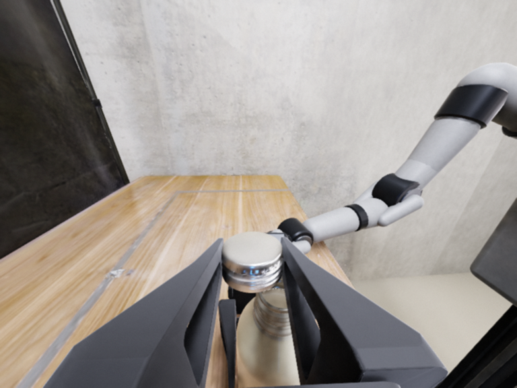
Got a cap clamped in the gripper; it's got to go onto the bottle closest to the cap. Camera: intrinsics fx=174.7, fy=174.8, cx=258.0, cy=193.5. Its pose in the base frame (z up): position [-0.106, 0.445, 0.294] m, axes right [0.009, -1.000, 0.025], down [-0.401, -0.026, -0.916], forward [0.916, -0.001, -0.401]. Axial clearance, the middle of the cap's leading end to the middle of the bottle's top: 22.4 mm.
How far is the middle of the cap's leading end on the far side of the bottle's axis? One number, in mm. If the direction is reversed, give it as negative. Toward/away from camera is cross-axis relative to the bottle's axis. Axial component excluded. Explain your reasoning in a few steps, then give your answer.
Leading end at x=252, y=268, bottle at x=280, y=287
Gap along the axis ≈ 22.4 mm
Pushed straight on, it lands at x=252, y=292
Its miss has a component of 7.8 px nearer to the camera
Scale that way ≈ 1.27 px/mm
Offset = 7.8 / 1.27 = 6.1 mm
Final answer: -6.1
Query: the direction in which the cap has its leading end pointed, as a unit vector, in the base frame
[-0.13, -0.02, -0.99]
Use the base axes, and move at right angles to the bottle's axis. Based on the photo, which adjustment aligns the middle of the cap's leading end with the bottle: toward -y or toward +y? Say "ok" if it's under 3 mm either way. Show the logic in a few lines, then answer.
Move to the right ≈ 19.9 mm, along [-0.09, -1.00, 0.00]
Move further from the camera ≈ 6.1 mm, along [1.00, -0.09, 0.00]
y: 19.9 × -1.0 + 6.1 × -0.09 = -20.4 mm
Final answer: -y
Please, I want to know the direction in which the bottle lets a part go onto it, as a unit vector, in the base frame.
[0.00, 0.00, -1.00]
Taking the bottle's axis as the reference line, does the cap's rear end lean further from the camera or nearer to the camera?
further
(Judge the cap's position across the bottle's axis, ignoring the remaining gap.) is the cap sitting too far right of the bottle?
no
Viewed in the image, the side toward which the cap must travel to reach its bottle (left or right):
Right
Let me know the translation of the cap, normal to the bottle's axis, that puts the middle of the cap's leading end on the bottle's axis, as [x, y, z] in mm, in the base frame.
[4.4, -20.4, 0.0]
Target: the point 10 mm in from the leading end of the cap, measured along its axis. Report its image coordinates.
x=252, y=255
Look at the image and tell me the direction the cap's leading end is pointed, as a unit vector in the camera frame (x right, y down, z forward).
[-0.01, 0.96, 0.27]
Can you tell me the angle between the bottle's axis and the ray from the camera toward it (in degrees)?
39 degrees
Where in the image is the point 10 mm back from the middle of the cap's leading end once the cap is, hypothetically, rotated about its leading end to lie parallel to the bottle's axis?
x=252, y=256
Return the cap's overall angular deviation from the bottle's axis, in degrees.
8 degrees
